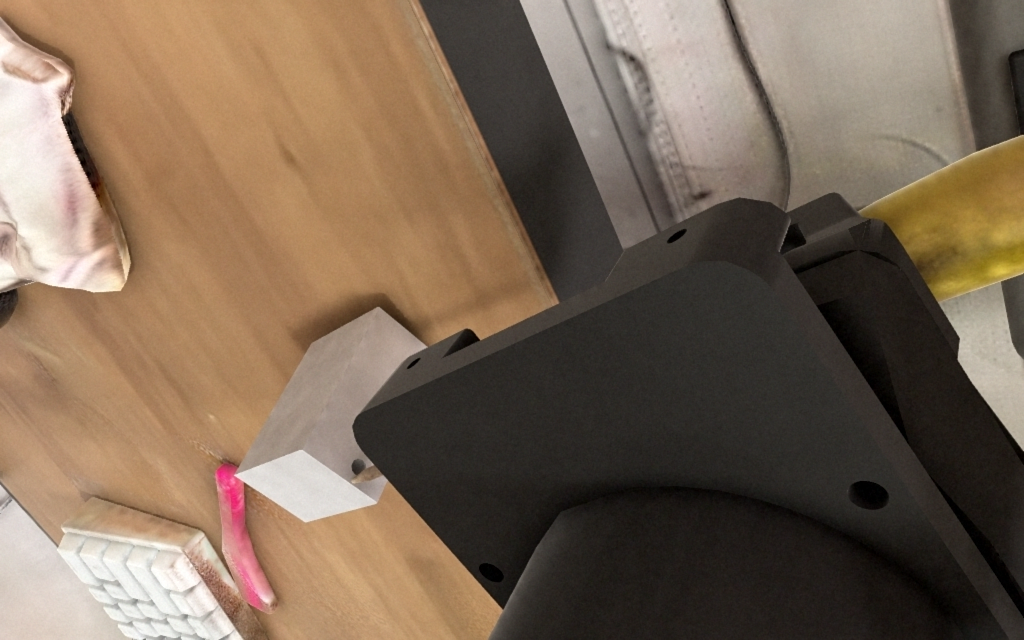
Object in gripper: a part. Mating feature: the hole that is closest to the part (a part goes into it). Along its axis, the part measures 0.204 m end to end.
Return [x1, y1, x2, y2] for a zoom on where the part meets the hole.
[320, 430, 420, 530]
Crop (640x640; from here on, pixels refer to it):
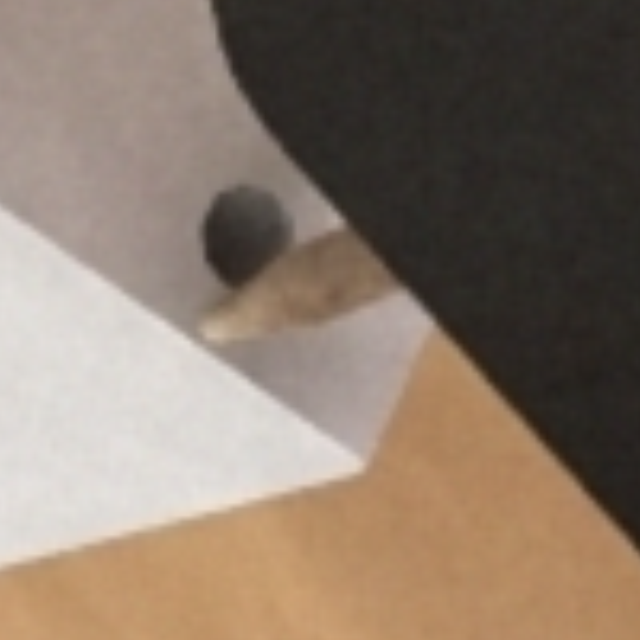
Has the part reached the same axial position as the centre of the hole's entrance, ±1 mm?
yes
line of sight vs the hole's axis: 34 degrees
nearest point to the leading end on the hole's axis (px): (251, 238)
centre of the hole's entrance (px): (249, 239)
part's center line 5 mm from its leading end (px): (278, 299)
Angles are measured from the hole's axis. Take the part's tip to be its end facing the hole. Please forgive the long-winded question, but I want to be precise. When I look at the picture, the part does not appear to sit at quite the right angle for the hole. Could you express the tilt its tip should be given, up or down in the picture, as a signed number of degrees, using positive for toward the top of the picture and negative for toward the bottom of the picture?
+4°
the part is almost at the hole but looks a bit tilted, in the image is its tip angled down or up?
its tip is angled down.
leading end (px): (213, 326)
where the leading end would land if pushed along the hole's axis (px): (211, 327)
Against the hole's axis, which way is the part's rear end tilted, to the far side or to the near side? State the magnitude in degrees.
8 degrees to the far side
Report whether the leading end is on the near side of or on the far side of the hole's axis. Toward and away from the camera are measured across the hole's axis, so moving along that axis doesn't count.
near side
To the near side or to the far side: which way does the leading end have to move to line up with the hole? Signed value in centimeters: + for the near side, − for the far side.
-0.35
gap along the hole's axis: 0.02 cm
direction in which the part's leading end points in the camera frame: [-0.73, 0.37, 0.57]
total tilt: 9 degrees
